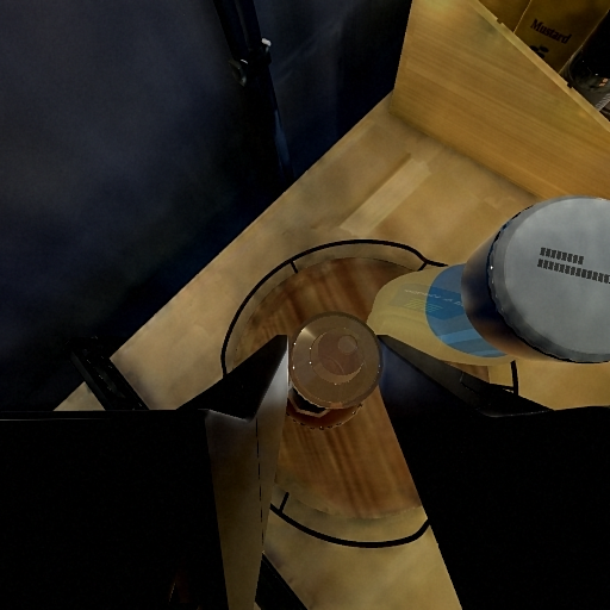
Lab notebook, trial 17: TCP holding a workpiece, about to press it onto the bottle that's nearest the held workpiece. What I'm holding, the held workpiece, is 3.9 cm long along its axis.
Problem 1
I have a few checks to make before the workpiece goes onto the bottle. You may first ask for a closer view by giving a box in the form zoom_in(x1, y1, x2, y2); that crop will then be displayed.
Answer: zoom_in(250, 280, 410, 440)
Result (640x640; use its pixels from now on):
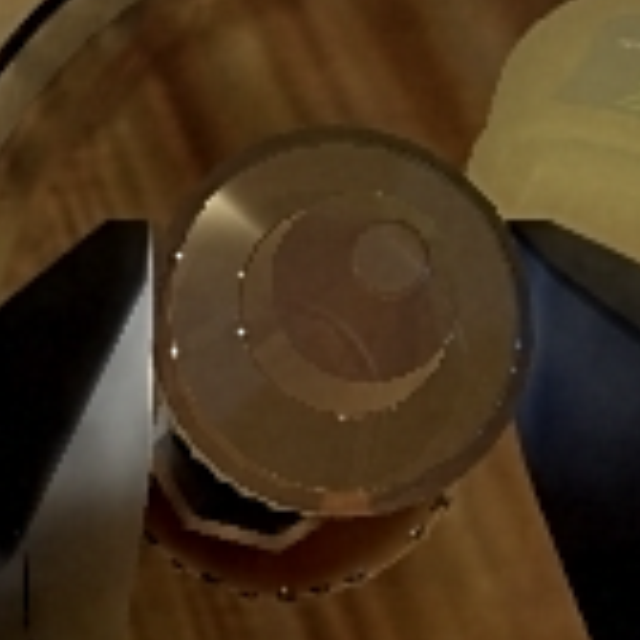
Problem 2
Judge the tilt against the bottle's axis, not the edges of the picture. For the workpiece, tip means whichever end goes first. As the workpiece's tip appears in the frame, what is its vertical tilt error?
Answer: Tip tilted down
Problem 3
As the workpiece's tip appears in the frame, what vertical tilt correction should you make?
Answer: Tip tilted up
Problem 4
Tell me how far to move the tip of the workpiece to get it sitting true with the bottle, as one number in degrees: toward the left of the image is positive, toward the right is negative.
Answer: -8°
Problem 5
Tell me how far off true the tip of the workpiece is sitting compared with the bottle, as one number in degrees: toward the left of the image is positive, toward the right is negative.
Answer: 8°
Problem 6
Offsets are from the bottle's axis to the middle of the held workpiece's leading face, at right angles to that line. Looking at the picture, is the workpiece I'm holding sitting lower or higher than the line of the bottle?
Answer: higher
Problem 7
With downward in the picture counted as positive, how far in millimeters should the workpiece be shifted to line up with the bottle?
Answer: +10 mm
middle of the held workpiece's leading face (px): (320, 335)
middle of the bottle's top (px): (256, 426)
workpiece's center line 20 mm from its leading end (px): (349, 303)
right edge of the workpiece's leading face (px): (491, 338)
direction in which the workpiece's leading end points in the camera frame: [-0.03, 0.30, 0.95]
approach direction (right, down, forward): [0.10, 0.16, 0.98]
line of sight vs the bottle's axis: 7 degrees
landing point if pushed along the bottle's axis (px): (325, 331)
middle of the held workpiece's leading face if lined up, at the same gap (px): (240, 446)
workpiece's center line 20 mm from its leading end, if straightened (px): (313, 341)
